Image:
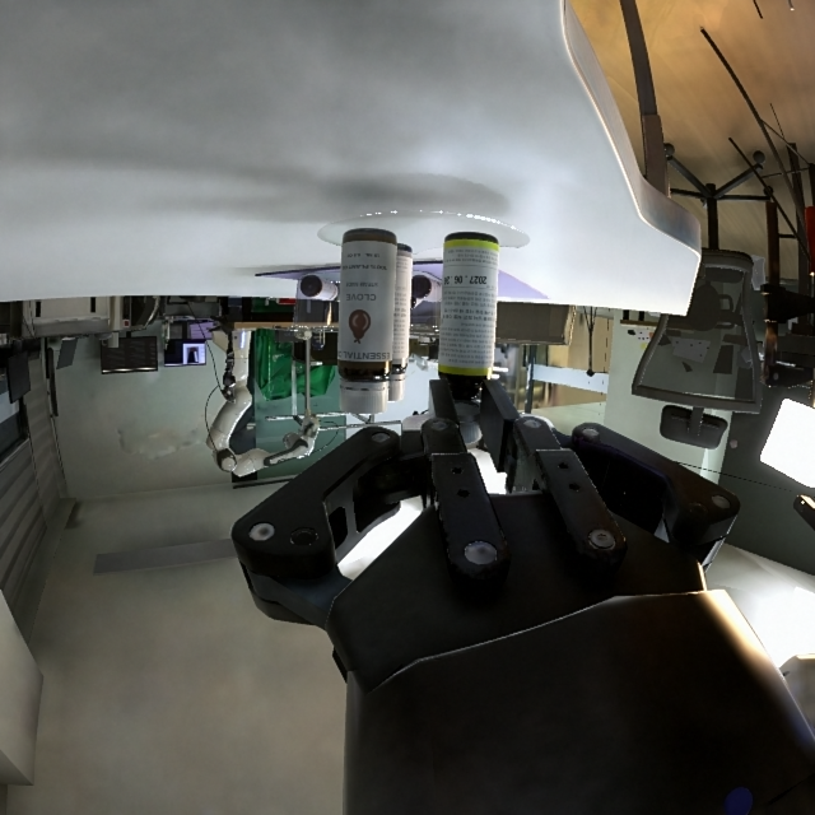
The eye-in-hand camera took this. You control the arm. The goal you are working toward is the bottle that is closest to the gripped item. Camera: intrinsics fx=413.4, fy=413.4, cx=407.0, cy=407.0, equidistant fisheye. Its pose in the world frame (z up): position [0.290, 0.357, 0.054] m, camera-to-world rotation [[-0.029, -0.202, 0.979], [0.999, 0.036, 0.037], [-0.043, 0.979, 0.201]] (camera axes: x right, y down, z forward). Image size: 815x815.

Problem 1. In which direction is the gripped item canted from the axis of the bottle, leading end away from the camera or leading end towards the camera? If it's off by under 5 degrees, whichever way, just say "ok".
Towards

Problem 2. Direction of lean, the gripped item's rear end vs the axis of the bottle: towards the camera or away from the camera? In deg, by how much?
10.6 degrees away

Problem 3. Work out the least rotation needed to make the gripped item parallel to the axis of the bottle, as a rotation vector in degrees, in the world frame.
[2, -10, 0]

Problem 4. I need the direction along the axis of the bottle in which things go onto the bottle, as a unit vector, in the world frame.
[0.00, 0.00, -1.00]

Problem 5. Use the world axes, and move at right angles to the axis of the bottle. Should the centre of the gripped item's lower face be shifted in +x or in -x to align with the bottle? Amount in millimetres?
Unclear from this view: probably between 3.0 mm -x and 7.0 mm +x. I'd look again from closer, or from another side.

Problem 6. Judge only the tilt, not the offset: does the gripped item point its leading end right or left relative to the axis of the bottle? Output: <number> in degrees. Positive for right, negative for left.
-0.3

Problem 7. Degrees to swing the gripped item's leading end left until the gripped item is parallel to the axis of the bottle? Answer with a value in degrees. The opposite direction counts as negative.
-0.3

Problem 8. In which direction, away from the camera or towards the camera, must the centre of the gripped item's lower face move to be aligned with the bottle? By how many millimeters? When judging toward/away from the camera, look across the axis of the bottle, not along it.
Unclear from this view: probably between 4.0 mm towards and 10.0 mm away. I'd look again from closer, or from another side.

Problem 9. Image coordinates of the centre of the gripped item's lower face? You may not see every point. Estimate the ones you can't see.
[460, 405]

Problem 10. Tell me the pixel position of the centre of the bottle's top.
[463, 397]

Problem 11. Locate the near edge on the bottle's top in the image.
[463, 400]

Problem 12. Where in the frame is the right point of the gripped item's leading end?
[485, 407]

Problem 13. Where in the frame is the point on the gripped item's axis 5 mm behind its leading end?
[459, 416]

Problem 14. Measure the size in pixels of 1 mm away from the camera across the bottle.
0.4

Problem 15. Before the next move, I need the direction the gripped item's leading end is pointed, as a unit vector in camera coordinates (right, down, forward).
[0.01, -0.93, -0.38]

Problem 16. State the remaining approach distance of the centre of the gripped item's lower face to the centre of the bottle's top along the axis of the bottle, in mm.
3.8 mm

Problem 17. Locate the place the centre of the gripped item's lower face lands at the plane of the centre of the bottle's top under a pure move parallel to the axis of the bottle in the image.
[461, 397]

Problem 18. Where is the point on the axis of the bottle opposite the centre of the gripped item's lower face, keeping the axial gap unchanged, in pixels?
[463, 405]
